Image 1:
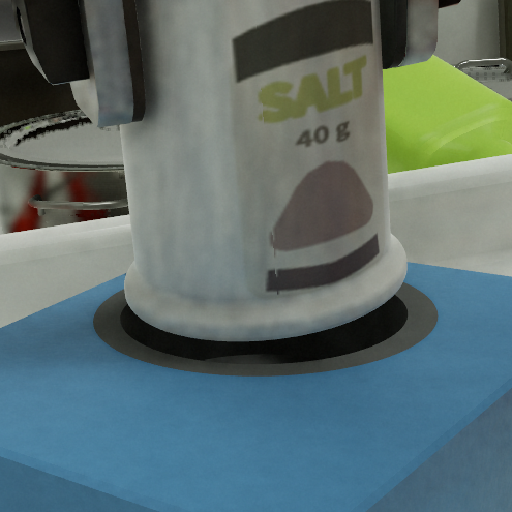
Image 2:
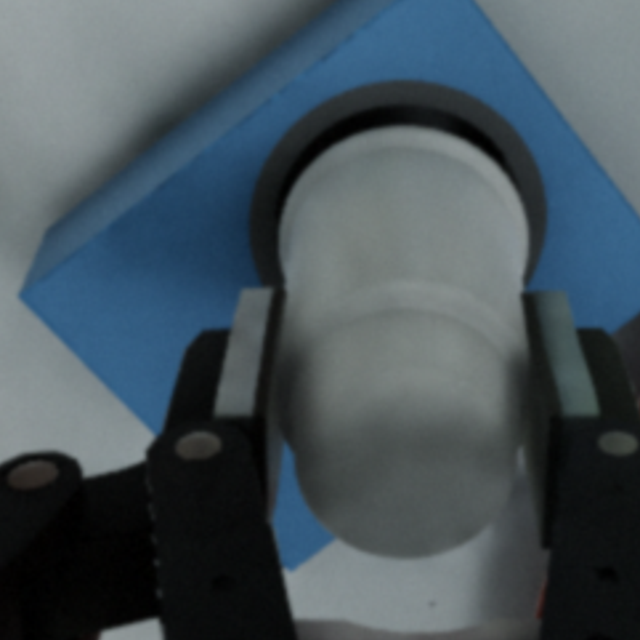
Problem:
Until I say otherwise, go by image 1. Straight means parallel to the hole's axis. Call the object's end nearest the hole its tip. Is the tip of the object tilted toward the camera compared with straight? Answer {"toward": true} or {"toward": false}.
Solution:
{"toward": false}
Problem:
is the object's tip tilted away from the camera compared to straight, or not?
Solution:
yes
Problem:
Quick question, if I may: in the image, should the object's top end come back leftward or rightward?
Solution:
It should come back 4° rightward.
